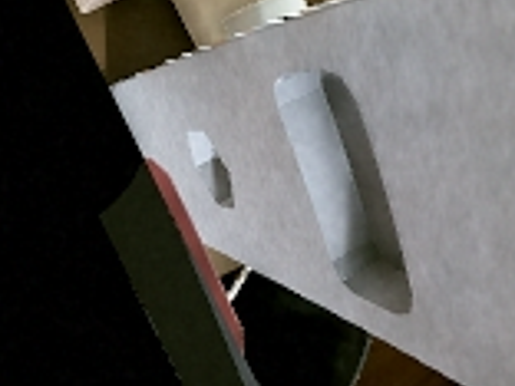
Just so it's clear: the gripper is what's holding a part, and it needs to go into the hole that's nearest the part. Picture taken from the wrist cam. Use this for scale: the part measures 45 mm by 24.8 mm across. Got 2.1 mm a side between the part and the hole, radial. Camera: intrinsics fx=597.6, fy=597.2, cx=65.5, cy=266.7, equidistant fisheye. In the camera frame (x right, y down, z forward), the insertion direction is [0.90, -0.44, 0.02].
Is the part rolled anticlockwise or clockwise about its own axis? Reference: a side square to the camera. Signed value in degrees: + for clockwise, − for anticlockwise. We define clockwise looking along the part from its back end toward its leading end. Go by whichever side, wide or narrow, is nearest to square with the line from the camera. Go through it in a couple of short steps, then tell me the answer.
Across its leading end, its midline runs from (152, 157) to (237, 337)
Square to the camera, that would run from (148, 161) to (245, 341)
So it's rolled about 14° clockwise
=> 14
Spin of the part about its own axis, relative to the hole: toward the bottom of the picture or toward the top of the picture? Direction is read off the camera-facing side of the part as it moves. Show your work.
Across its leading end, its midline runs from (152, 157) to (237, 337)
Matched to the hole, that would run from (155, 157) to (234, 335)
So it's rolled about 5° toward the top of the picture
=> up
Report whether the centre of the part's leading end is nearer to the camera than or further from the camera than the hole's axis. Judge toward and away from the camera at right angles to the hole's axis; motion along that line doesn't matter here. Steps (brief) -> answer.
Leading end at (198, 250), hole at (343, 194)
Gap along the axis ≈ 28.6 mm
Pushed straight in, it lands at (315, 190)
Its miss has a component of 23.3 px further from the camera
Scale that way ≈ 2.21 px/mm
Offset = 23.3 / 2.21 = 10.5 mm
=> further
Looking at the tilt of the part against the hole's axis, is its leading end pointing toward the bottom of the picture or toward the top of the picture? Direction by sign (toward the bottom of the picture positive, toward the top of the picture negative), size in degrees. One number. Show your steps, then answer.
Leading end at (198, 250)
10 mm back along its center line: (153, 274)
If it were straight, that would be at (152, 273)
The difference has a component of 1.5 px toward the bottom of the picture
At about 5.18 px/mm, that's 1.5 / 5.18 = 0.3 mm
Its back end leans asin(0.3 / 10) = 2° that way, so its leading end points toward the top of the picture
=> -2
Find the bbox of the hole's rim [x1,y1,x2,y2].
[273, 69, 410, 314]
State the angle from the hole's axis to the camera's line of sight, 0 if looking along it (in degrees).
62°
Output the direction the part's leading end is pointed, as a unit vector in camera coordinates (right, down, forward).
[0.88, -0.47, 0.01]
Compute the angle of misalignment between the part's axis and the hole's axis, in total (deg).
2°
